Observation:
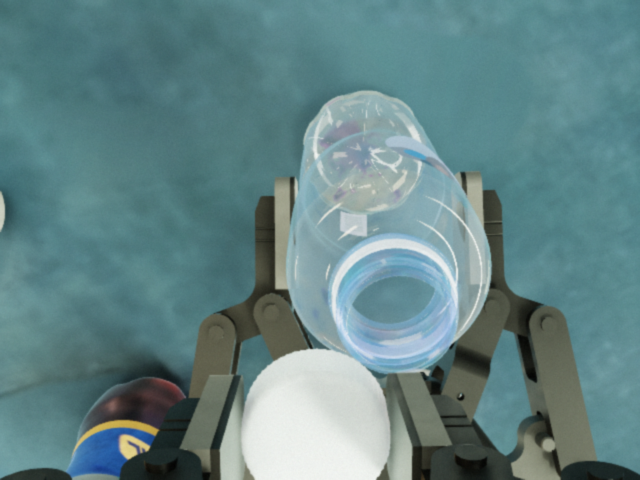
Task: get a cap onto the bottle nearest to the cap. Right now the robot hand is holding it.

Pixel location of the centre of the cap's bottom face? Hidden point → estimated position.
x=315, y=416
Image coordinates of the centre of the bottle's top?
x=398, y=324
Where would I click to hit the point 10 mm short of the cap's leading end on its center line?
x=315, y=437
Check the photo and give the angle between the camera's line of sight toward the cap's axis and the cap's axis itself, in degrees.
26
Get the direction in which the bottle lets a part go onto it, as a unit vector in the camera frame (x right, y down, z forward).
[0.01, -0.34, 0.94]
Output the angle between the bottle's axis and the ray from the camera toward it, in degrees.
27
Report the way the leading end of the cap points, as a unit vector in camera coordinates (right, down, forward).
[0.00, -0.21, 0.98]
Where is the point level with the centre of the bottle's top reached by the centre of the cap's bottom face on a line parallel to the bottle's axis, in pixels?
x=317, y=378
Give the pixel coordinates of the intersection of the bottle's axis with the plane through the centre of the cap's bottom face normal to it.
x=405, y=358
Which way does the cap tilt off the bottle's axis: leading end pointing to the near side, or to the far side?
Far side
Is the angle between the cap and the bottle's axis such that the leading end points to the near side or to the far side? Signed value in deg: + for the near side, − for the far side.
-8
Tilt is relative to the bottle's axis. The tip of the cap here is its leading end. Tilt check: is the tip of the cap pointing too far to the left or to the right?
left
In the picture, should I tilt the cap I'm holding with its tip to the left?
No
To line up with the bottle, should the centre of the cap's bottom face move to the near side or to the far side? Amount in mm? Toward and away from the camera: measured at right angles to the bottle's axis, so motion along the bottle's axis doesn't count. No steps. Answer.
13 mm to the near side
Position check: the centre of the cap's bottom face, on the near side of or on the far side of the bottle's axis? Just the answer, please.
Far side
